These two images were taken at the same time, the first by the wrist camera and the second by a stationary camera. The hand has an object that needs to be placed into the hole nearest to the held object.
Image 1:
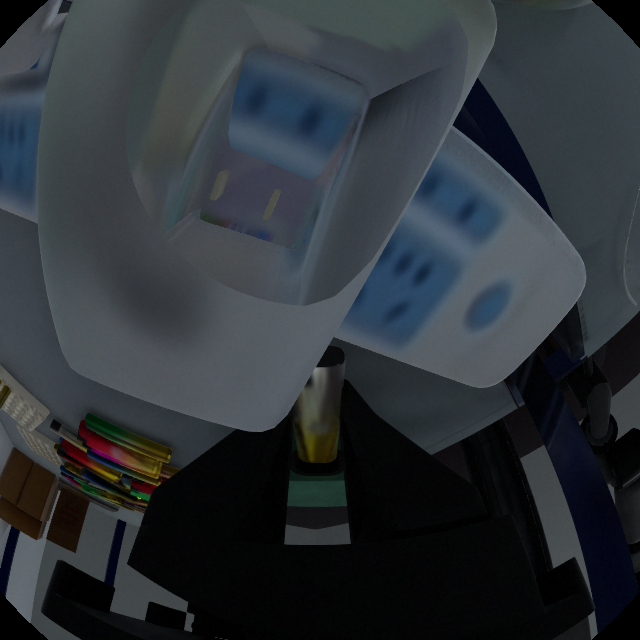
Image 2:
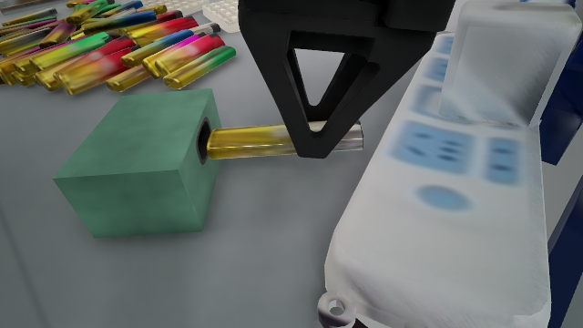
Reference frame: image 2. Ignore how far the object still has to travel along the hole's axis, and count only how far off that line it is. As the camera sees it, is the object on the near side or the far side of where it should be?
the far side
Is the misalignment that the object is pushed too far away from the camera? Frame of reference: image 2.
Yes
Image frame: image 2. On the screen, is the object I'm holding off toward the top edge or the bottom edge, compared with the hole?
bottom
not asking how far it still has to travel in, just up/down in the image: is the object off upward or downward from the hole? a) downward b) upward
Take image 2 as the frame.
a
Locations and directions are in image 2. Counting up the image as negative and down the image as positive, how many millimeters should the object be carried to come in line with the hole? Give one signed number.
-2.3 mm
